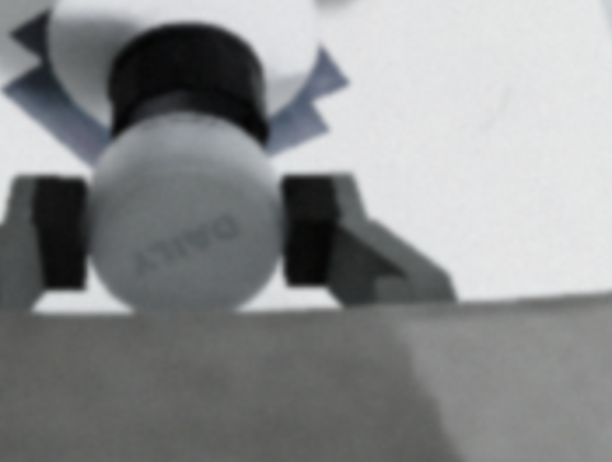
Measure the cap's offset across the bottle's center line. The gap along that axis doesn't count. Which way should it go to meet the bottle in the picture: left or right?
Right
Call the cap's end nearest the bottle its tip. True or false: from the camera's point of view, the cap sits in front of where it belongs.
False
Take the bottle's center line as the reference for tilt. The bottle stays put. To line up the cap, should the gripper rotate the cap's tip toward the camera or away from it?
Rotate the tip 23° toward the camera.
